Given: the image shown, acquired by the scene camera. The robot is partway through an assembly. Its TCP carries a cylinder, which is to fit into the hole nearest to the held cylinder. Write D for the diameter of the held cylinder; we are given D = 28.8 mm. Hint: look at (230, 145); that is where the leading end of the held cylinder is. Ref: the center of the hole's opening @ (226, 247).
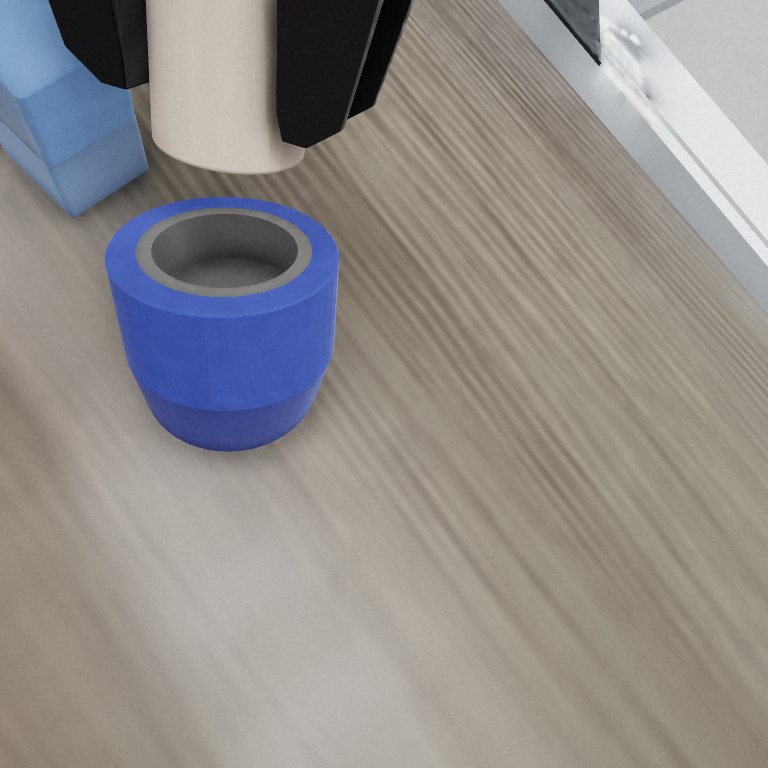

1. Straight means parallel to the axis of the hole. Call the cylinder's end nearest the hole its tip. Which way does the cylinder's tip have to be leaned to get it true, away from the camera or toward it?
Away
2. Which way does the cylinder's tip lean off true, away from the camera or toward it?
Toward
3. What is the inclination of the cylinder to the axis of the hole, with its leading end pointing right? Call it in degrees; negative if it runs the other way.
-5
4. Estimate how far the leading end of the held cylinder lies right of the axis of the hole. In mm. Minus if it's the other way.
2.2
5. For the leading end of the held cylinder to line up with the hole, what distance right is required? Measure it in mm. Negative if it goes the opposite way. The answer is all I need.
-2.2
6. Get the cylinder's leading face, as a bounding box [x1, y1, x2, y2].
[152, 119, 304, 176]
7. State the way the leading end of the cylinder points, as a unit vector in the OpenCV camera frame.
[-0.18, 0.76, 0.62]
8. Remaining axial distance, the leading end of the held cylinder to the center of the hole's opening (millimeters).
22.8 mm
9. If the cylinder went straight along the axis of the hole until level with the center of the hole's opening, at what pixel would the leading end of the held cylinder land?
(236, 248)
